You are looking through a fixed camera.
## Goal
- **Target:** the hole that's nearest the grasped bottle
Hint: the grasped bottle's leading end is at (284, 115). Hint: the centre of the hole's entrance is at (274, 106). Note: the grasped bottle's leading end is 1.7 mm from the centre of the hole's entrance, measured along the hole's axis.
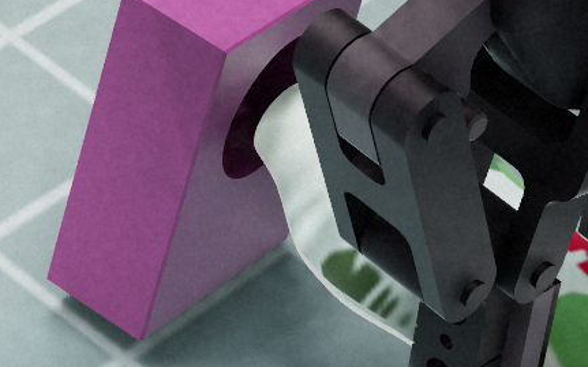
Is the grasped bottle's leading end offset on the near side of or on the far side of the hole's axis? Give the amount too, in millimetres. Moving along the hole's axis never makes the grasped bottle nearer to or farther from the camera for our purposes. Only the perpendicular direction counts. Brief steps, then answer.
Leading end at (284, 115), hole at (274, 106)
Gap along the axis ≈ 1.7 mm
Pushed straight in, it lands at (277, 111)
Its miss has a component of 5.4 px to the far side
Scale that way ≈ 1.9 px/mm
Offset = 5.4 / 1.9 = 2.8 mm
Answer: 2.8 mm to the far side

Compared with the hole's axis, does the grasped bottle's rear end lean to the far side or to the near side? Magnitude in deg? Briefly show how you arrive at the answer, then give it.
If it were straight, the grasped bottle would be seen about 70° from end-on
It's seen about 62° from end-on
Its rear end leans 70 - 62 = 8° to the near side, so its leading end points to the far side
Answer: 8° to the near side

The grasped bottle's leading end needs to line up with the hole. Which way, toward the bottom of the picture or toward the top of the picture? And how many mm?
0.4 mm up

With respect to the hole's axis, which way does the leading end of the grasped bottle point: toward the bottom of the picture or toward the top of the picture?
up
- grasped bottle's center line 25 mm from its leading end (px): (377, 192)
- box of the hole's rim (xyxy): [222, 33, 324, 178]
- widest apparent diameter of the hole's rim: 168 px
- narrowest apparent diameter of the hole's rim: 59 px
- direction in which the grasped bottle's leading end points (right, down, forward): [-0.66, -0.57, 0.49]
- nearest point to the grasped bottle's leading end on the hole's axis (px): (281, 110)
